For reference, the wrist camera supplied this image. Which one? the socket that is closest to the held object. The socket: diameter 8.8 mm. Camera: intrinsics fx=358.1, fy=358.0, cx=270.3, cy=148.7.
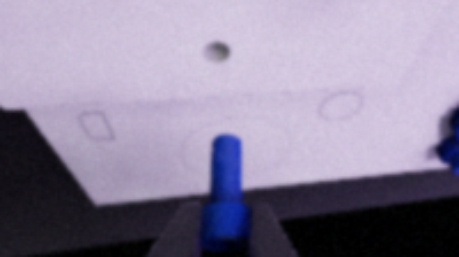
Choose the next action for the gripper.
Tilt the held object's tail end 7 degrees to the right, pivoting on its leading end. Move the held object 2.2 mm further from the camera. Then push it straight in.
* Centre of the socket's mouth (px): (216, 53)
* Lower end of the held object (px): (226, 142)
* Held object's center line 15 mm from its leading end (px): (226, 191)
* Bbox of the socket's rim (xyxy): [203, 42, 230, 63]
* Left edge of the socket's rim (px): (202, 54)
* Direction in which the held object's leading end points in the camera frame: [-0.05, -0.84, 0.55]
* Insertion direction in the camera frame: [-0.17, -0.84, 0.52]
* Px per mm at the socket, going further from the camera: 2.3
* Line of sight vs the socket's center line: 43 degrees
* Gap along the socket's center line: 37.6 mm
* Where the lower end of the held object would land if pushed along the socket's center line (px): (214, 48)
